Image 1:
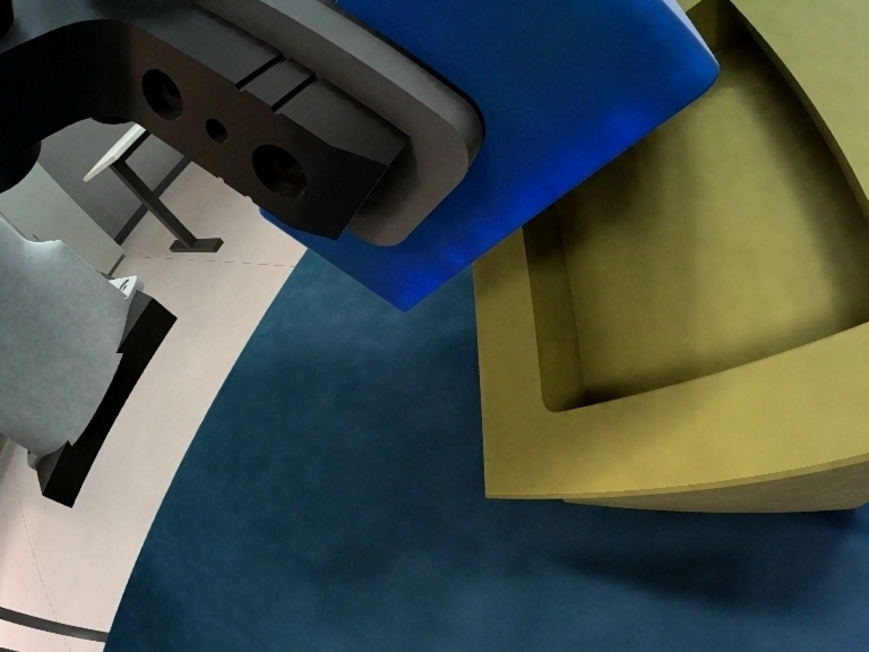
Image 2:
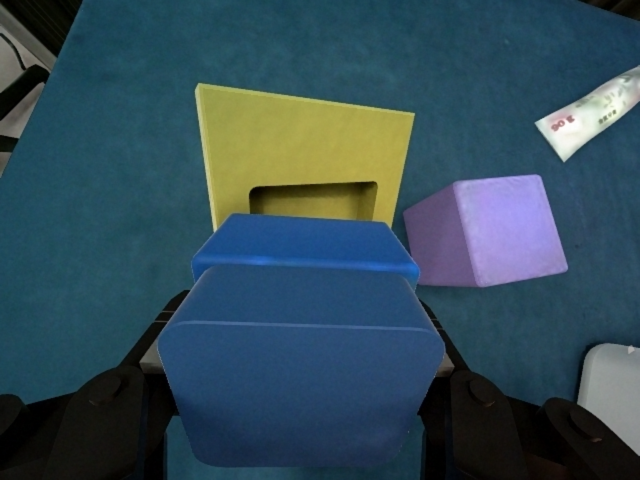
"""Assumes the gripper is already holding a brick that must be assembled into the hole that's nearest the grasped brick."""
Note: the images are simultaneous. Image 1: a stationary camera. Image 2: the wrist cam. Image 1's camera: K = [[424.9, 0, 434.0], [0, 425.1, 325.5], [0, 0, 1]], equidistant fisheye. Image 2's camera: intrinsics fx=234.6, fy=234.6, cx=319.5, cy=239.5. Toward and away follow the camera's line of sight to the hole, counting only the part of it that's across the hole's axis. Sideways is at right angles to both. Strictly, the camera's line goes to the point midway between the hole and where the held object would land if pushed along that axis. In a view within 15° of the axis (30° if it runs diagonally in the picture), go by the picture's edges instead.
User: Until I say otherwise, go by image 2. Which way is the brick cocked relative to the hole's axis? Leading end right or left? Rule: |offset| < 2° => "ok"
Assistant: right
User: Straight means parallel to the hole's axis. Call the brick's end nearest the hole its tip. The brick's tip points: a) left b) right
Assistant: b
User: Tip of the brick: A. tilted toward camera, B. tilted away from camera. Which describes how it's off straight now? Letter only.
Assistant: B
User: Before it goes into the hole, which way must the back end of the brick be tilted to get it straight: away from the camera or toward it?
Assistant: The back end must be tilted 15° away from the camera.
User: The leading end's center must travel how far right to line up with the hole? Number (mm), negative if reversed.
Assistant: 15.3
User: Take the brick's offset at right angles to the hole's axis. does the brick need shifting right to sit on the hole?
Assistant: yes
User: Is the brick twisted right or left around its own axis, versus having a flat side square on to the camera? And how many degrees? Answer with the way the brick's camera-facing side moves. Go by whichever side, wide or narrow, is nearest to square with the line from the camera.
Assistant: right, 2°
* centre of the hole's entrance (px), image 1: (651,191)
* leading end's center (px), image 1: (549,124)
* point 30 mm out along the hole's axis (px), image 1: (527,110)
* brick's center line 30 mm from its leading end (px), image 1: (414,20)
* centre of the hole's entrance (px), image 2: (318,248)
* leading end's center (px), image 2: (306,283)
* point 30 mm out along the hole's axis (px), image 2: (352,280)
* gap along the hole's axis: 14.9 mm
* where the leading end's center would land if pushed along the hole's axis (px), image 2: (293,267)
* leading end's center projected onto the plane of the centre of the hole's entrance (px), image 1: (601,157)
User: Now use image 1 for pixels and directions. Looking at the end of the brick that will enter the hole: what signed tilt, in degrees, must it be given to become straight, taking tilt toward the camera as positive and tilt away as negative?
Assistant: -24°
